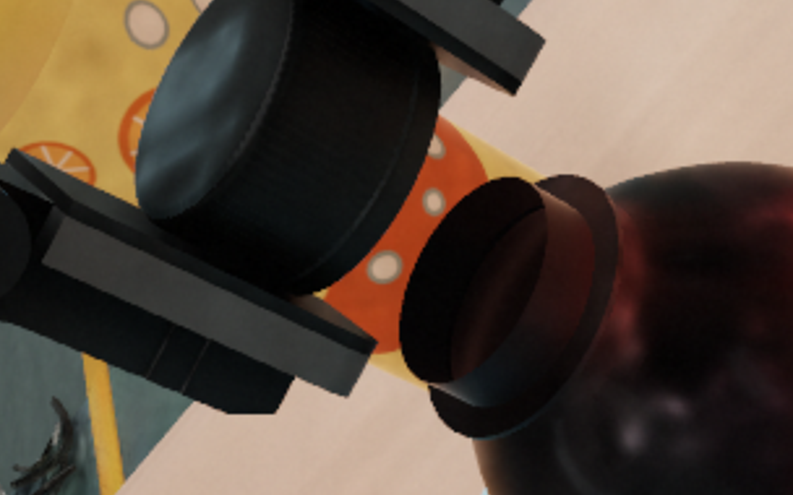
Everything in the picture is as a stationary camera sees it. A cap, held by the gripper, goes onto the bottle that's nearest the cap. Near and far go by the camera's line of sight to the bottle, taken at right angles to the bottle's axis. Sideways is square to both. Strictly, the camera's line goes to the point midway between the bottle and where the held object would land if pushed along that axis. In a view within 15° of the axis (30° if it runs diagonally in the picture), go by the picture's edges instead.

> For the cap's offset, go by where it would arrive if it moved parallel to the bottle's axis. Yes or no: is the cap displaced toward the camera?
No
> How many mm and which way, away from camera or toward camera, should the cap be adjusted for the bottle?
4.5 mm toward the camera.
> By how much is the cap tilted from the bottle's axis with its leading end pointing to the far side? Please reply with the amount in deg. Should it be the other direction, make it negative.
-2
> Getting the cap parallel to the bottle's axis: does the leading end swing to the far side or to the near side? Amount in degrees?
2 degrees to the far side
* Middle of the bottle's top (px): (516, 303)
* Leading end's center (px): (350, 164)
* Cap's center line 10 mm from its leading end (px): (272, 121)
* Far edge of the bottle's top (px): (451, 267)
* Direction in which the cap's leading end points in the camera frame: [0.72, 0.36, 0.60]
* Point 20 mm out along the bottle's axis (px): (375, 230)
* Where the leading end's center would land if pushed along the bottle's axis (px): (517, 255)
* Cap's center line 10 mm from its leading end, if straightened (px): (272, 122)
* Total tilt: 2 degrees
